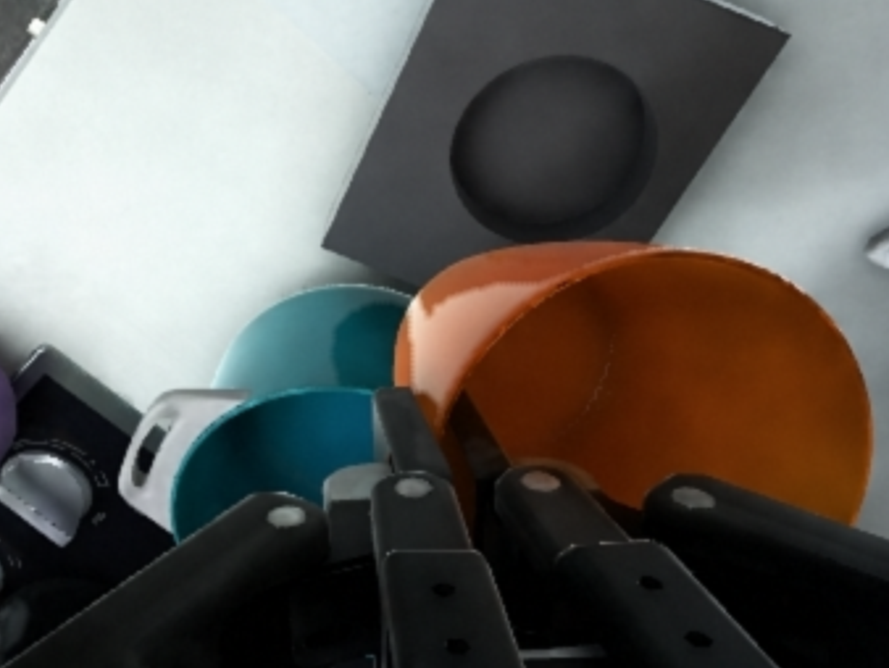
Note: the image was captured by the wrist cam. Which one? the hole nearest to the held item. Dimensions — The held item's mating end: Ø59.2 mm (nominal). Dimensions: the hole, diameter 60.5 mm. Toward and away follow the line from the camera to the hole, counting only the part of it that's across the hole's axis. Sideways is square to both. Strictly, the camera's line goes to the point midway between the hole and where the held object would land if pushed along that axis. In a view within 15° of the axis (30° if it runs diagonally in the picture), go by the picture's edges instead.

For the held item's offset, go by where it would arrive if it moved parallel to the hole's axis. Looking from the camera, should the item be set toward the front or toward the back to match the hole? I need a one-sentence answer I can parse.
It should be set toward the front.
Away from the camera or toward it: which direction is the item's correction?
Toward the camera.
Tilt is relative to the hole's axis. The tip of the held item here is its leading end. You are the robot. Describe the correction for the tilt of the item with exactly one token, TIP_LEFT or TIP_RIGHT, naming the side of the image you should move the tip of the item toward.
TIP_RIGHT
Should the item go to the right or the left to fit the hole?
It should go to the right.
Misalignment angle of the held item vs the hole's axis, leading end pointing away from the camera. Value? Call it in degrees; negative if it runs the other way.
11.0
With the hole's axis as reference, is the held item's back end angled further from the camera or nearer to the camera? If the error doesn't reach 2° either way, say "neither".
Nearer
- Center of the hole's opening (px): (551, 155)
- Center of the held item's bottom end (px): (493, 351)
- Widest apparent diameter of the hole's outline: 212 px
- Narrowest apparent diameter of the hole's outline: 184 px
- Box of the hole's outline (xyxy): [449, 55, 658, 244]
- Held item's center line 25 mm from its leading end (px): (531, 380)
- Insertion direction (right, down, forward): [0.16, -0.48, 0.86]
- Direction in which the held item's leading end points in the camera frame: [-0.07, -0.22, 0.97]
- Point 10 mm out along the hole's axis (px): (556, 166)
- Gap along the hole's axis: 0.0716 m
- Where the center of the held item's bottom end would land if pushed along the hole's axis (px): (474, 235)
